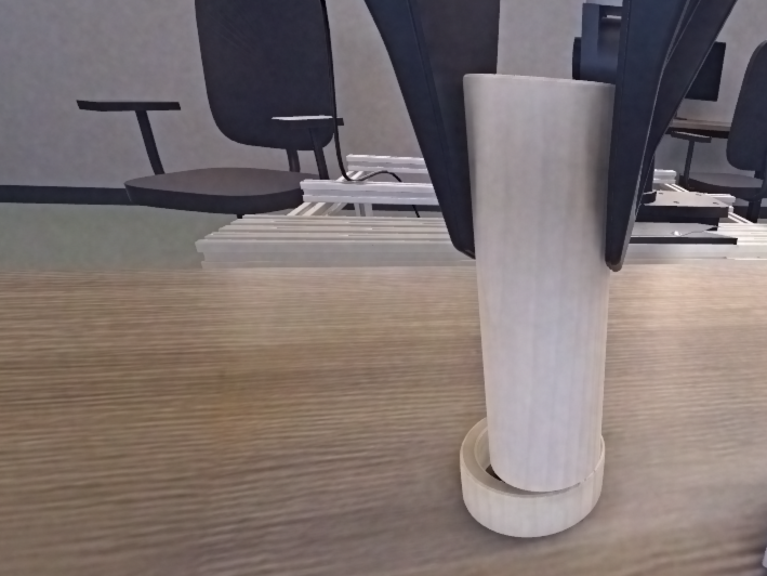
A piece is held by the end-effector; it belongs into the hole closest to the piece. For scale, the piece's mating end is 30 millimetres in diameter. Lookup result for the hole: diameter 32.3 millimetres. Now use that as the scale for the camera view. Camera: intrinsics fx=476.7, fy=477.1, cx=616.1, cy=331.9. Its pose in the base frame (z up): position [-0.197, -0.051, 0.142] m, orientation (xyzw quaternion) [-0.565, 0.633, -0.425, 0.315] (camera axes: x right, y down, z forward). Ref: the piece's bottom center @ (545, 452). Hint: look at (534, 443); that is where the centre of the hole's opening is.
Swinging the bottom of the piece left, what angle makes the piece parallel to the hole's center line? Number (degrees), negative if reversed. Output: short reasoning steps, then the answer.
Bottom at (545, 452)
50 mm back along its center line: (545, 281)
If it were straight, that would be at (549, 282)
The difference has a component of 3.7 px left
At about 4.37 px/mm, that's 3.7 / 4.37 = 0.8 mm
Its top leans asin(0.8 / 50) = 1° that way, so its bottom points right
=> 1

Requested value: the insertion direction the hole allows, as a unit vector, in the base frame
[0.00, 0.00, -1.00]

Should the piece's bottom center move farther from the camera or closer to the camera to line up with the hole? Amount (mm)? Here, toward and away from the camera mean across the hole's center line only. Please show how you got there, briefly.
Bottom at (545, 452), hole at (534, 443)
Gap along the axis ≈ 4.3 mm
Pushed straight in, it lands at (545, 464)
Its miss has a component of 20.8 px closer to the camera
Scale that way ≈ 2.33 px/mm
Offset = 20.8 / 2.33 = 8.9 mm
=> farther, 8.9 mm

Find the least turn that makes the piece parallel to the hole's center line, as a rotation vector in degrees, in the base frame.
[1, -1, 0]

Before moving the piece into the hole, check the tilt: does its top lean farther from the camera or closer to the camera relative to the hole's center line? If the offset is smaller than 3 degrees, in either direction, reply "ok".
ok

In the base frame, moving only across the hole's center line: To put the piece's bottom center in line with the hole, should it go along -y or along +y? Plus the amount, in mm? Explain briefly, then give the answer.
Move right ≈ -3.3 mm, along [-0.03, -1.00, 0.00]
Move farther from the camera ≈ 8.9 mm, along [1.00, -0.03, 0.00]
y: -3.3 × -1.0 + 8.9 × -0.03 = 3.0 mm
=> +y, 3.0 mm
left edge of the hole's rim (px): (475, 445)
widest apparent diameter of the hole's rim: 115 px
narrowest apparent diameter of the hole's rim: 73 px
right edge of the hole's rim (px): (591, 442)
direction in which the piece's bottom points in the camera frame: [-0.06, 0.90, 0.43]
